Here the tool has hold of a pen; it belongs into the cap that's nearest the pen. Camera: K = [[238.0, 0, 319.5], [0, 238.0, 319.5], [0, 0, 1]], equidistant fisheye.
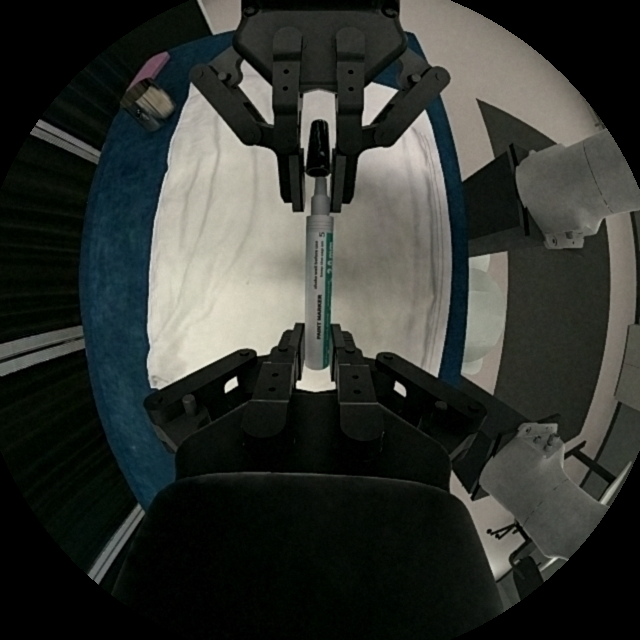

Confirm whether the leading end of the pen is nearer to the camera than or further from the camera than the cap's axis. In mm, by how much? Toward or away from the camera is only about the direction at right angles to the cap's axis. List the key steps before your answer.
Leading end at x=321, y=168, cap at x=317, y=172
Gap along the axis ≈ 1.1 mm
Pushed straight in, it lands at x=321, y=167
Its miss has a component of 5.5 px nearer to the camera
Scale that way ≈ 0.72 px/mm
Offset = 5.5 / 0.72 = 7.6 mm
Answer: 7.6 mm nearer
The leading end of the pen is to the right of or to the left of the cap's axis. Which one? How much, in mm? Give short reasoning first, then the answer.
Leading end at x=321, y=168, cap at x=317, y=172
Gap along the axis ≈ 1.1 mm
Pushed straight in, it lands at x=321, y=167
Its miss has a component of 3.2 px to the right
Scale that way ≈ 1.61 px/mm
Offset = 3.2 / 1.61 = 2.0 mm
Answer: 2.0 mm right
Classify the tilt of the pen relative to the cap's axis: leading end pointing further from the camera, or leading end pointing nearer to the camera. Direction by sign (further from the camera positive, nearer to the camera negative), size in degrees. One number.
-9
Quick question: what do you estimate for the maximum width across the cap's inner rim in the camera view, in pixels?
18
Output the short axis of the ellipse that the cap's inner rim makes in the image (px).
8
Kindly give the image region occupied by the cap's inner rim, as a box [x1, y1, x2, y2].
[309, 168, 326, 176]
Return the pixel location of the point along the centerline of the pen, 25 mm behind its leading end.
x=320, y=206
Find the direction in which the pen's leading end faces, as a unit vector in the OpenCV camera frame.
[0.02, -0.96, -0.28]
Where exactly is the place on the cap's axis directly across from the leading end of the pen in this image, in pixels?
x=317, y=174
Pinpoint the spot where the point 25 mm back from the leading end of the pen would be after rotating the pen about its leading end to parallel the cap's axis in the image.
x=320, y=204
